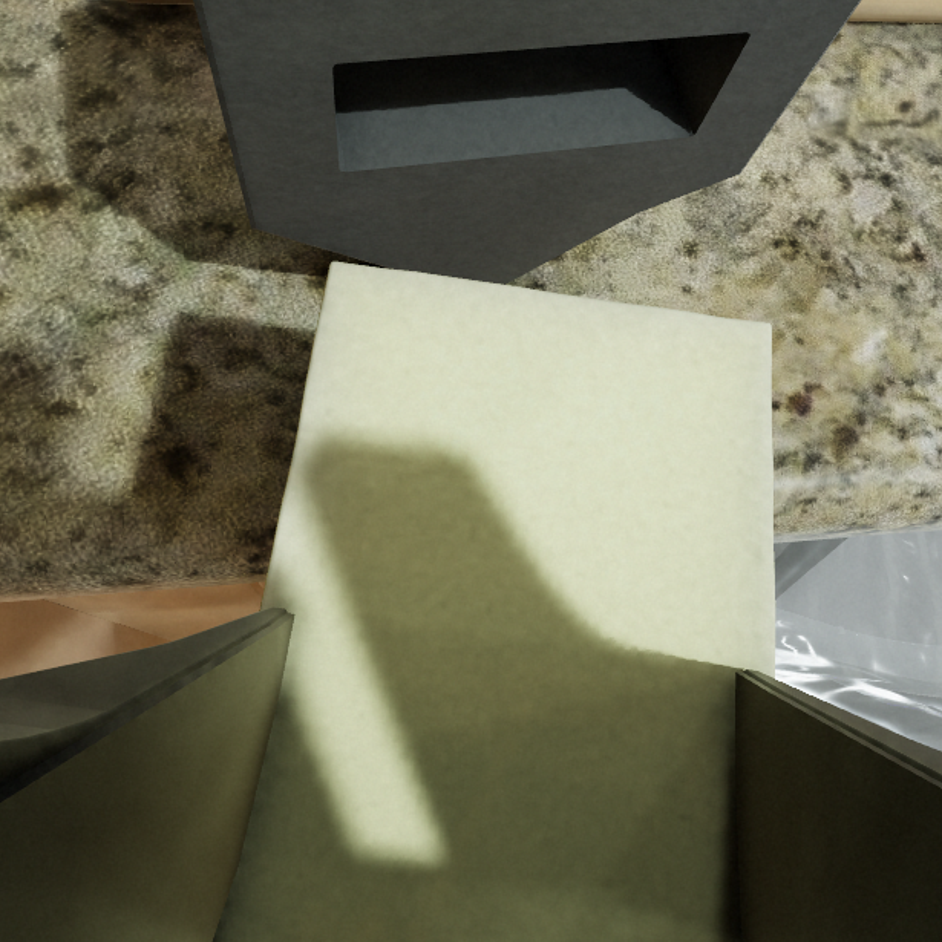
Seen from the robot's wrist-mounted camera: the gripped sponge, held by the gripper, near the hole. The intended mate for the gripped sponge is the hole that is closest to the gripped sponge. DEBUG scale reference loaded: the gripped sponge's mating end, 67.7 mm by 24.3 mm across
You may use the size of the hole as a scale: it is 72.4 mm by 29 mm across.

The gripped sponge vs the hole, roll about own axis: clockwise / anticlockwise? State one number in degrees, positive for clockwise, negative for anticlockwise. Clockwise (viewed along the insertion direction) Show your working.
Across its leading end, its midline runs from [336, 291] to [744, 350]
Matched to the hole, that would run from [336, 287] to [741, 353]
So it's rolled about 3° anticlockwise
So: -3

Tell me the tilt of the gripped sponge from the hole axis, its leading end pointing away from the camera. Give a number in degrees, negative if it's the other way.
4

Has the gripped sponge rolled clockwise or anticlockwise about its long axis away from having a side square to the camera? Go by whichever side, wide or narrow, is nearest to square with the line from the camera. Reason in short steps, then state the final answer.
Across its leading end, its midline runs from [336, 291] to [744, 350]
Square to the camera, that would run from [339, 301] to [751, 342]
So it's rolled about 6° clockwise
So: Clockwise

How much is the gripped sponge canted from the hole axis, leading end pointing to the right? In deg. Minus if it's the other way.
18

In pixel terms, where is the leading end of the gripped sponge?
[542, 321]

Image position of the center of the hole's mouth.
[537, 105]

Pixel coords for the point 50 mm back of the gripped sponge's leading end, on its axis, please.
[509, 642]

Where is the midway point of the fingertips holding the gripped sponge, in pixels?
[497, 654]

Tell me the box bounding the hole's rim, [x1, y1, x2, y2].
[332, 31, 753, 172]

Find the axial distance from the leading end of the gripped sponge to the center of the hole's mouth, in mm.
41.4 mm

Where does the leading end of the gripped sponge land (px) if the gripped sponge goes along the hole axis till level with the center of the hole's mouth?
[489, 115]

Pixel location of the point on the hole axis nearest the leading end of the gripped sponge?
[594, 309]

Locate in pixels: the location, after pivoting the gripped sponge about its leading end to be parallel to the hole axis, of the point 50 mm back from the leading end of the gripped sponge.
[622, 637]

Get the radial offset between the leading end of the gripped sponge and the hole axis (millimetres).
8.8 mm

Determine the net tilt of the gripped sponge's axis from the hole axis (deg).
19°
